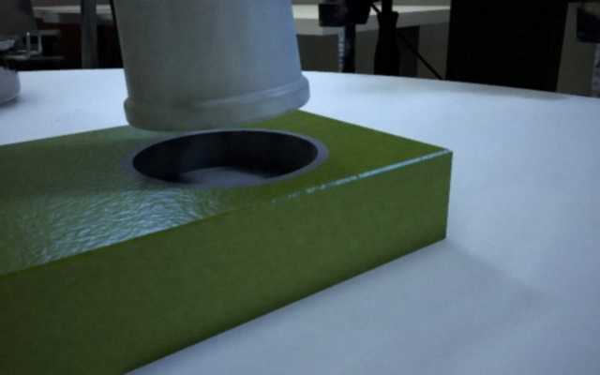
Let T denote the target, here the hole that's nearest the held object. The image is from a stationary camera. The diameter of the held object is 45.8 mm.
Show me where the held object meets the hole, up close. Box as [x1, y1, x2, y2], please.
[80, 0, 380, 300]
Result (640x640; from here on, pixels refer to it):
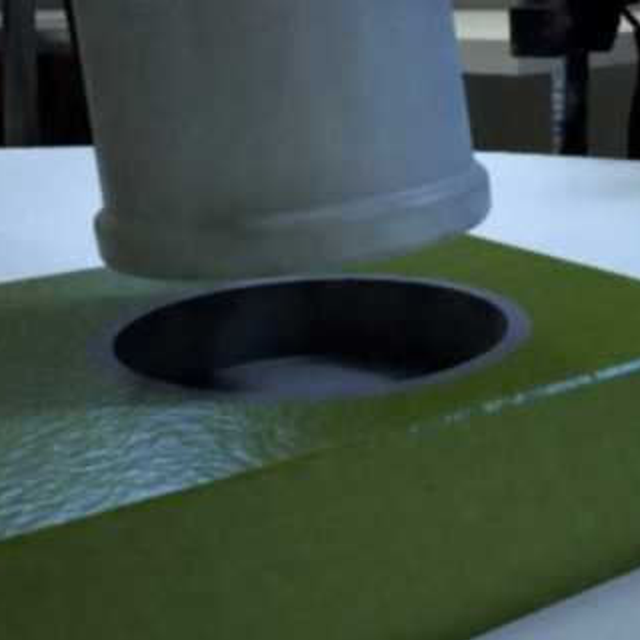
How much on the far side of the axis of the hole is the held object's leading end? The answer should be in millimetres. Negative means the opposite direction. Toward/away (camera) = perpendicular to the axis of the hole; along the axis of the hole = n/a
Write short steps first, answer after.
Lower end at (300, 233), hole at (314, 327)
Gap along the axis ≈ 11.4 mm
Pushed straight in, it lands at (307, 326)
Its miss has a component of 1.0 px to the far side
Scale that way ≈ 2.31 px/mm
Offset = 1.0 / 2.31 = 0.4 mm
=> 0.4
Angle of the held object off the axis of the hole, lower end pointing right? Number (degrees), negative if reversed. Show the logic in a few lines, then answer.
Lower end at (300, 233)
20 mm back along its center line: (273, 58)
If it were straight, that would be at (287, 58)
The difference has a component of 14.0 px left
At about 8.99 px/mm, that's 14.0 / 8.99 = 1.6 mm
Its rear end leans asin(1.6 / 20) = 5° that way, so its lower end points right
=> 5
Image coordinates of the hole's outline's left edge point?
(114, 339)
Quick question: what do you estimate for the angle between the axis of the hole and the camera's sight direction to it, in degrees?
74 degrees
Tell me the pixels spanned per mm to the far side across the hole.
2.3
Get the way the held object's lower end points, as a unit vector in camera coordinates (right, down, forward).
[0.10, 0.93, 0.34]
